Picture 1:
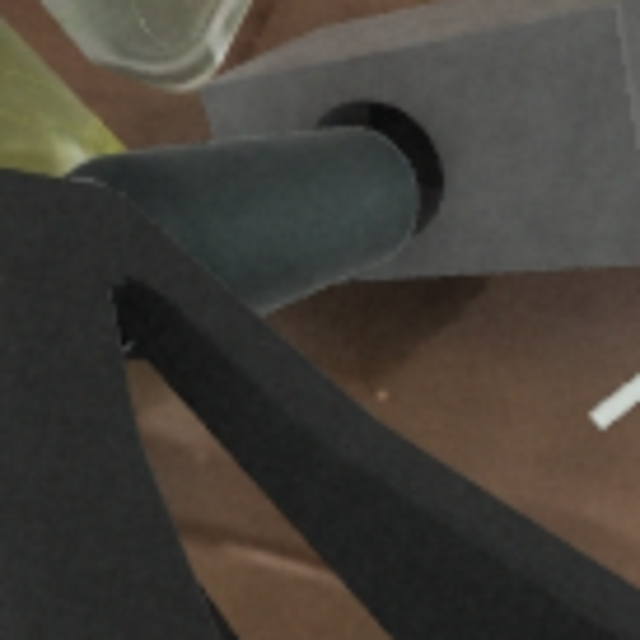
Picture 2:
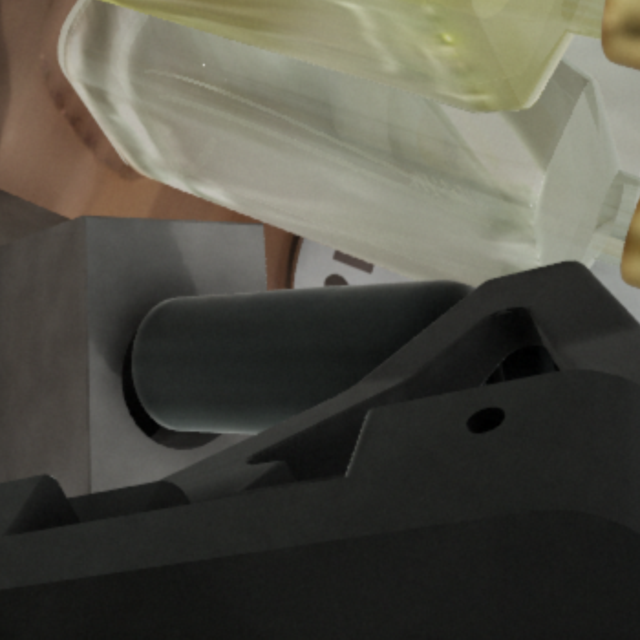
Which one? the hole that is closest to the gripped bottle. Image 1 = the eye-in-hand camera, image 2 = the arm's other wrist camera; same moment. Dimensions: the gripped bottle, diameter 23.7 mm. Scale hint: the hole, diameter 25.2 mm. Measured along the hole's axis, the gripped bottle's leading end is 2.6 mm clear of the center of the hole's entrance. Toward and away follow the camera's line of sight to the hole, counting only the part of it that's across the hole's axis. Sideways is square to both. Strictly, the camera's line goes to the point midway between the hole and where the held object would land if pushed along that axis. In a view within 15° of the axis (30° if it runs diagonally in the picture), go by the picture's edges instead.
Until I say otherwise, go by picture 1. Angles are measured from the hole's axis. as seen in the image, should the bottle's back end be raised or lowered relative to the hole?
it should be lowered.
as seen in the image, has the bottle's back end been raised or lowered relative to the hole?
it's been raised.
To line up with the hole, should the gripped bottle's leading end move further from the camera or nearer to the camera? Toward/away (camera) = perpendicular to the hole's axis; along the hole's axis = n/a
nearer
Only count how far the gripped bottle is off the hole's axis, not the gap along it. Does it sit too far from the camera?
Yes.
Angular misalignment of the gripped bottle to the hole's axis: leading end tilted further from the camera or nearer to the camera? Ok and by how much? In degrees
further, 9°
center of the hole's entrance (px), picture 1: x=371, y=174
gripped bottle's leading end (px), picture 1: x=355, y=197
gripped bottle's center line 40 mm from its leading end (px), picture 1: x=225, y=231
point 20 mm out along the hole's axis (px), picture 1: x=318, y=218
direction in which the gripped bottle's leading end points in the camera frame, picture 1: [0.49, -0.14, 0.86]
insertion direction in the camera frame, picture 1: [0.47, -0.38, 0.79]
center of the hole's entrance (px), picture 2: x=182, y=378
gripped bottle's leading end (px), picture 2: x=175, y=363
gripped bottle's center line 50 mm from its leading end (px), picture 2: x=392, y=360
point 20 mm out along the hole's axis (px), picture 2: x=237, y=374
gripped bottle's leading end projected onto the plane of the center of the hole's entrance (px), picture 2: x=168, y=364
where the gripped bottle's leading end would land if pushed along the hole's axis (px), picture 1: x=361, y=191
